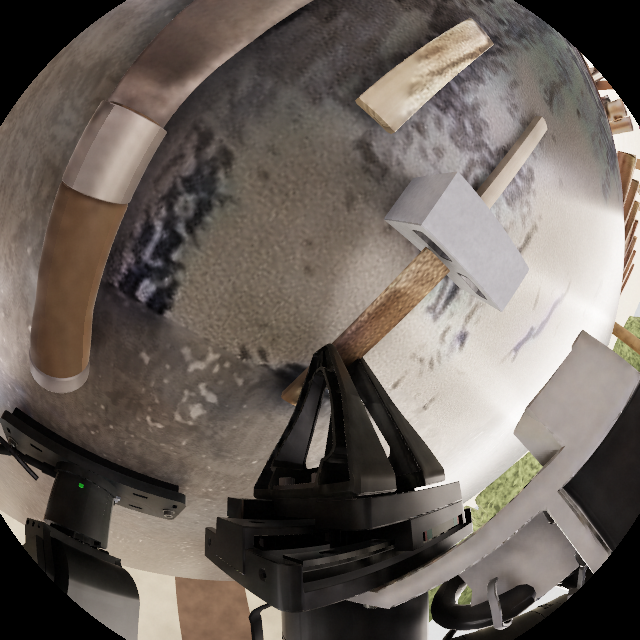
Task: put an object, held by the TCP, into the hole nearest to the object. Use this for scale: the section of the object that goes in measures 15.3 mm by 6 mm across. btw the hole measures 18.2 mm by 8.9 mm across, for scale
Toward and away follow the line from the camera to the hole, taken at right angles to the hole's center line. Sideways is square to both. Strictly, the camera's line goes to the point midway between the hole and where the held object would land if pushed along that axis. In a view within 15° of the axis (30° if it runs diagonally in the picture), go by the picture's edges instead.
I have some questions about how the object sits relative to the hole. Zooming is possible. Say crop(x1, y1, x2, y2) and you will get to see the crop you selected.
crop(340, 200, 500, 360)
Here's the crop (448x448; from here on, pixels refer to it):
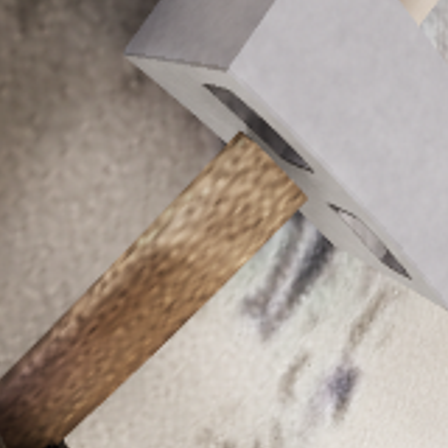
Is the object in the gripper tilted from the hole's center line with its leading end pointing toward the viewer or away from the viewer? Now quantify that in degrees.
9 degrees toward
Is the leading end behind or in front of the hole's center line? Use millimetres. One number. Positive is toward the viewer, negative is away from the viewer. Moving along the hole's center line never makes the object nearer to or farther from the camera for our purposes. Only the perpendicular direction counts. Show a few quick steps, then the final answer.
Leading end at (276, 164), hole at (261, 128)
Gap along the axis ≈ 2.3 mm
Pushed straight in, it lands at (284, 153)
Its miss has a component of 6.1 px away from the viewer
Scale that way ≈ 1.32 px/mm
Offset = 6.1 / 1.32 = 4.6 mm
Final answer: -4.6
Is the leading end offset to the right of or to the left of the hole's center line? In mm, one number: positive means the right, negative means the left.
5.0
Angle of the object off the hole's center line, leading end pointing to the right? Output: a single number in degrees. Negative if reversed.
8
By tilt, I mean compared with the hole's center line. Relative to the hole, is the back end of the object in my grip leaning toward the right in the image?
No
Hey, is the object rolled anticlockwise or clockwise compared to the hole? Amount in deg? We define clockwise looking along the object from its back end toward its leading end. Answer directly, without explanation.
3 degrees anticlockwise
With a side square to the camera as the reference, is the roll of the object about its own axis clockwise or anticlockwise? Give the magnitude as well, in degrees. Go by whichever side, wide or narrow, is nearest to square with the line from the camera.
30 degrees clockwise
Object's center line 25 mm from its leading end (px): (168, 275)
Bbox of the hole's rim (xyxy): [210, 88, 306, 167]
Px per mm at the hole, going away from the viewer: 1.4
